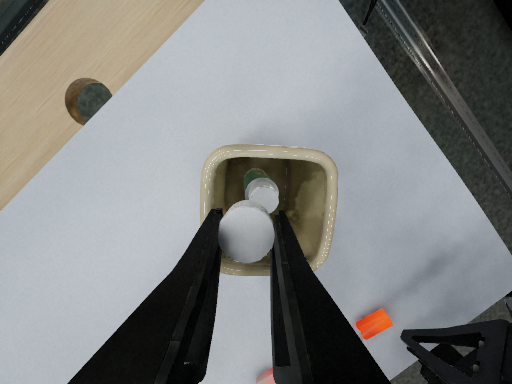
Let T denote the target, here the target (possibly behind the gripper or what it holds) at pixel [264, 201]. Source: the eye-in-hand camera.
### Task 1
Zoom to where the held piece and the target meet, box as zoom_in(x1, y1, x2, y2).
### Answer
zoom_in(190, 160, 300, 270)
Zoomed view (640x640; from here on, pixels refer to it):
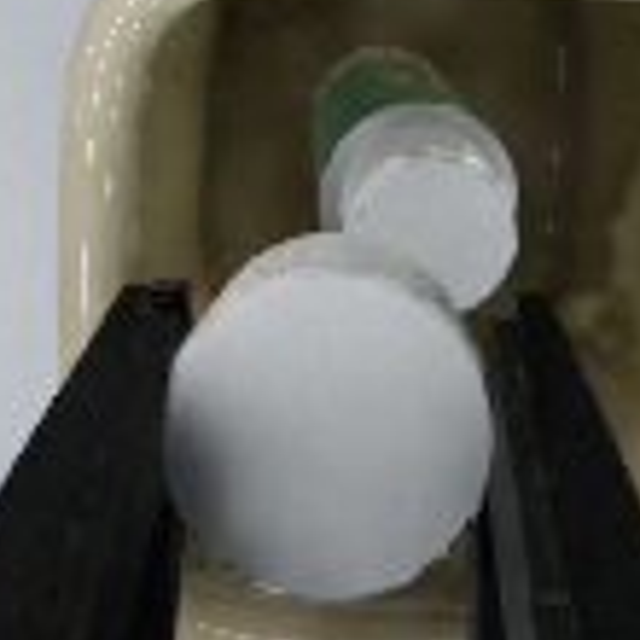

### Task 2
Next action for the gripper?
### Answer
Tilt the held piece's rear end 8.1 degrees farther from the camera, pivoting on its leading end. Shift the held piece 12.9 mm right and 3.9 mm closer to the camera. Then guide it straight on.

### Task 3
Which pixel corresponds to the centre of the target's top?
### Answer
[435, 239]

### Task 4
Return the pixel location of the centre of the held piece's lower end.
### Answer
[335, 364]

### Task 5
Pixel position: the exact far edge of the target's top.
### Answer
[453, 315]

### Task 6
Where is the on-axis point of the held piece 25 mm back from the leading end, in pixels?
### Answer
[328, 437]

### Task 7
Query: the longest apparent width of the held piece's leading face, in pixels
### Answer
267 px

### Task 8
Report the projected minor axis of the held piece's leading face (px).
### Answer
262 px

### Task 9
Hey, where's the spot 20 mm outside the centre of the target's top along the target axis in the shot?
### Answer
[458, 292]

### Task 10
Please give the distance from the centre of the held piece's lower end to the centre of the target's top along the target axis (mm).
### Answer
20.2 mm

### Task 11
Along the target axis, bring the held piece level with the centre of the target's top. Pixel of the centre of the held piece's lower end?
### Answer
[329, 301]
